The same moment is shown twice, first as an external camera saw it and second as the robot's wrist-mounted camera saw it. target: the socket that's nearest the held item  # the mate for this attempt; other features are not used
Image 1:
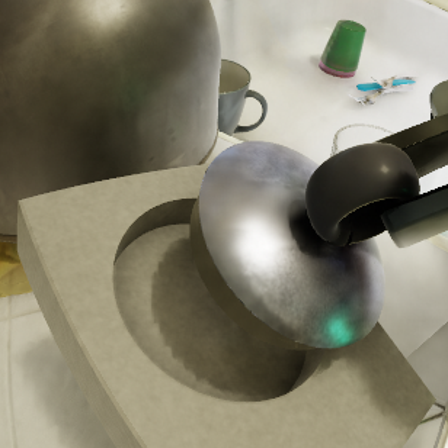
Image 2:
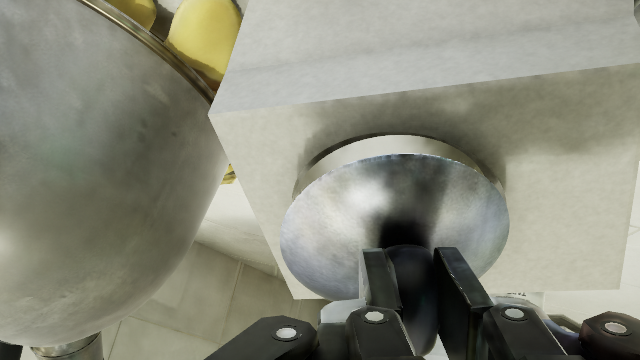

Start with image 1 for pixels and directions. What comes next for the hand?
Tilt the held item's rear end 9° left and 3° away from the camera, pivoting on its leading end. Move the held item 6.1 mm left and 13.7 mm towards the camera. Then push it straight in.

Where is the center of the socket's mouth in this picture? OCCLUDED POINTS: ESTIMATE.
(231, 286)

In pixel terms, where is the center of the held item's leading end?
(281, 253)

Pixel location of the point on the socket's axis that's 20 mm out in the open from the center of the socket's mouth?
(258, 250)

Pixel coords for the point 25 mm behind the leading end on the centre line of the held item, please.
(332, 215)

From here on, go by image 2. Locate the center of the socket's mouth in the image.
(396, 213)

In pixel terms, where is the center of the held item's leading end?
(389, 213)

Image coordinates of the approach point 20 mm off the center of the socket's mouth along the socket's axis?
(393, 255)

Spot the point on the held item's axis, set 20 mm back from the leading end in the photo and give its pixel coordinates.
(396, 258)

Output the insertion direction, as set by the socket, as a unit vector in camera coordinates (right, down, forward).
[0.13, -0.70, 0.70]

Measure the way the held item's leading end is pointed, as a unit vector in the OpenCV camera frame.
[-0.02, -0.67, 0.74]

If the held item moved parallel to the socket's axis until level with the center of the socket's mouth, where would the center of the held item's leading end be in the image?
(391, 185)

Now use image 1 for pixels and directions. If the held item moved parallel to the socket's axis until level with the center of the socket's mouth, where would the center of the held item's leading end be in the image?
(262, 275)
